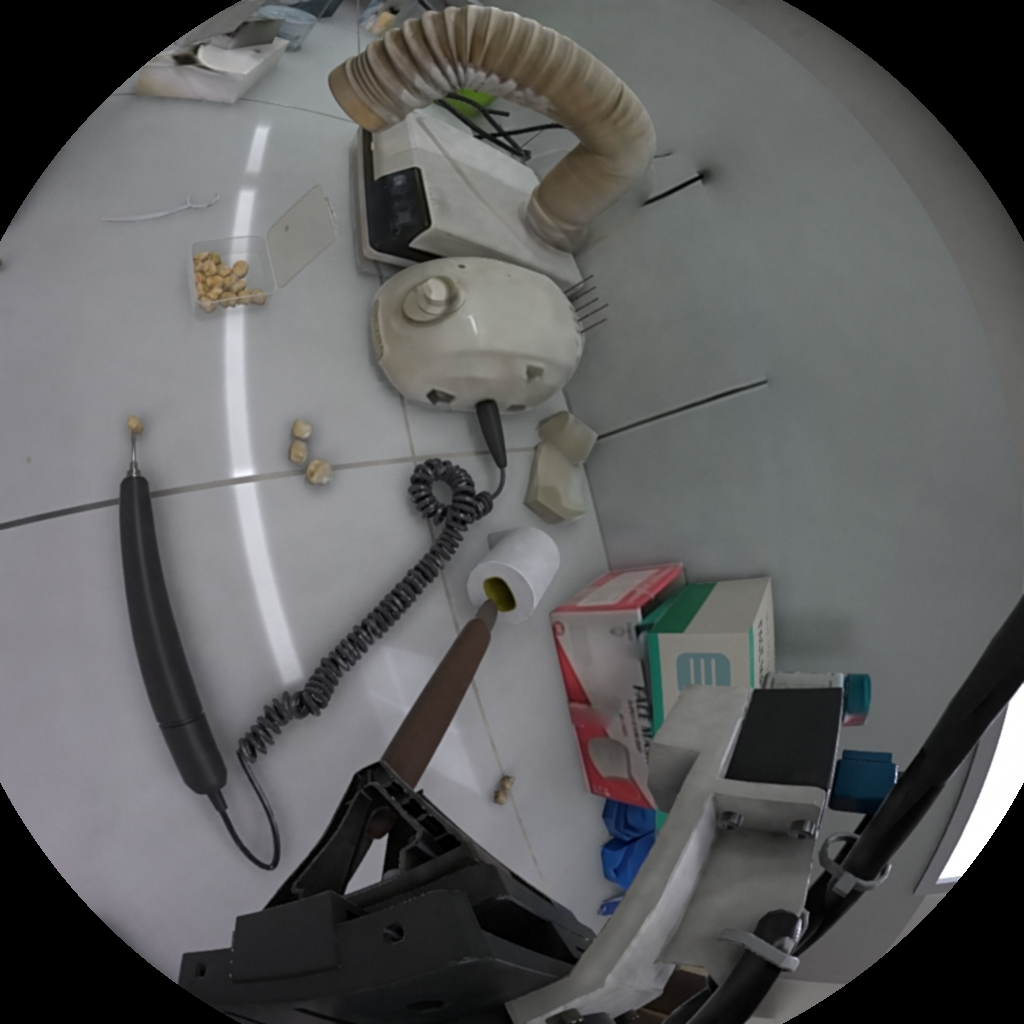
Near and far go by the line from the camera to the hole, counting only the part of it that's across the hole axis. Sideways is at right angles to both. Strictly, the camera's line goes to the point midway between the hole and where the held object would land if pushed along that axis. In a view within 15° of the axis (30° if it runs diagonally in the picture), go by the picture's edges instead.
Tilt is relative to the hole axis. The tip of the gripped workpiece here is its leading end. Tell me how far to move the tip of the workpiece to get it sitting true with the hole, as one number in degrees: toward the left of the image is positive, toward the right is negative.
-5°
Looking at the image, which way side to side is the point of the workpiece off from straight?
Left
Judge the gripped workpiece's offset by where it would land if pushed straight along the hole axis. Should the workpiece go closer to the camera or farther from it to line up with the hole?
Closer
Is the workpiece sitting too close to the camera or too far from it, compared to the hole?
Too far
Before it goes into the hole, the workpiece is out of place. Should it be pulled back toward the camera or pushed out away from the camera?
Pulled back
